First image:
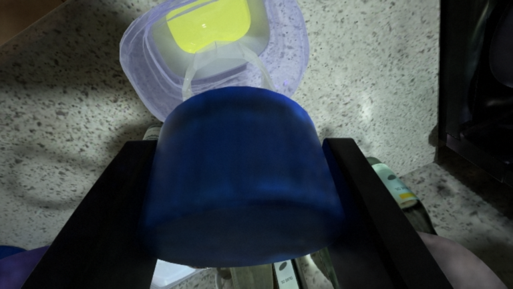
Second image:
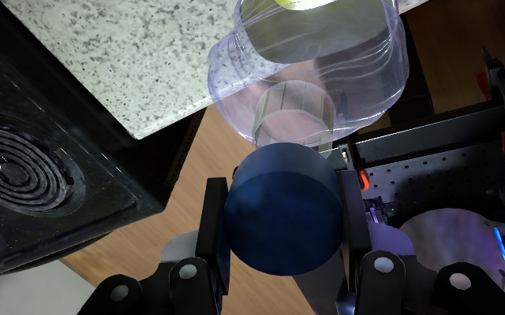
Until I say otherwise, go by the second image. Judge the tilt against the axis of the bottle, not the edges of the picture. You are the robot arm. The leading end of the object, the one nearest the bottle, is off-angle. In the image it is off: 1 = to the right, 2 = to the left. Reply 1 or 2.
2
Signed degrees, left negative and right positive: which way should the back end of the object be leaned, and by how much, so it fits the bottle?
-2.2°
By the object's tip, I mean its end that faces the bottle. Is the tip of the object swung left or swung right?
It's swung left.
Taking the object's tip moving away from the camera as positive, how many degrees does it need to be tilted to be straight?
-16.7°
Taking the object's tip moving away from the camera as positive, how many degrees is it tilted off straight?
16.7°
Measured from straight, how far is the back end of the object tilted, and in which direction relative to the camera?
16.7°, toward the camera
